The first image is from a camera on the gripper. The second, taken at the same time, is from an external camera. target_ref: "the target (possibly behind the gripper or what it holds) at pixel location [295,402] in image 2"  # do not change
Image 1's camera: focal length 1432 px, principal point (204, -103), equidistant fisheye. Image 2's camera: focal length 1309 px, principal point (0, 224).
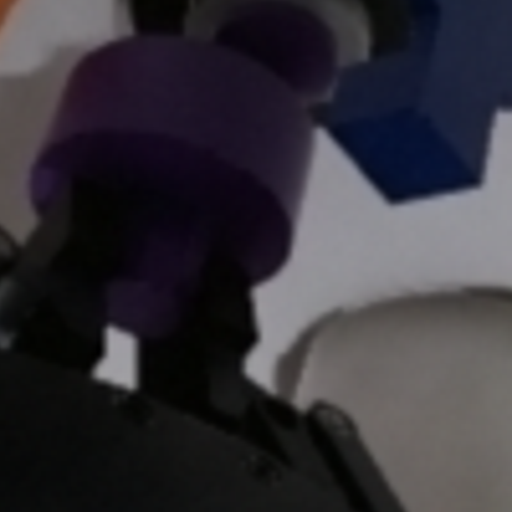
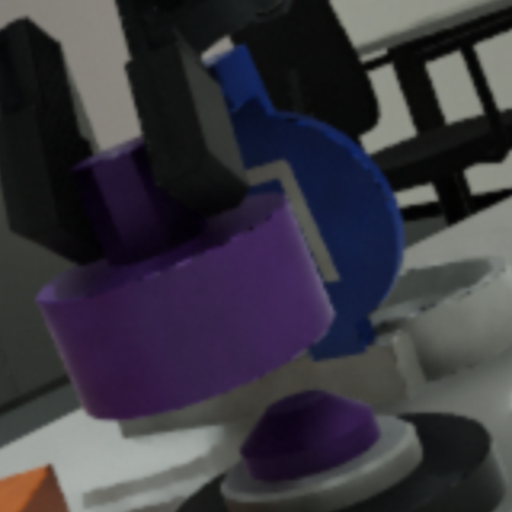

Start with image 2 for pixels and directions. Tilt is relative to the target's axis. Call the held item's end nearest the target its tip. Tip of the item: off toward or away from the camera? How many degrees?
Away, 3°

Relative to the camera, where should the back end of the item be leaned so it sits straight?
Away from the camera

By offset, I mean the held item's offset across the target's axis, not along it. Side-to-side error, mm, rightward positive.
-10 mm

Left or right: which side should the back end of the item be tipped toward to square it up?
Right

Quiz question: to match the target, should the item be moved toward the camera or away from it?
Away from it

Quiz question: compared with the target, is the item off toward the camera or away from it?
Toward it

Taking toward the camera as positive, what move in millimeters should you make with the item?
-3 mm
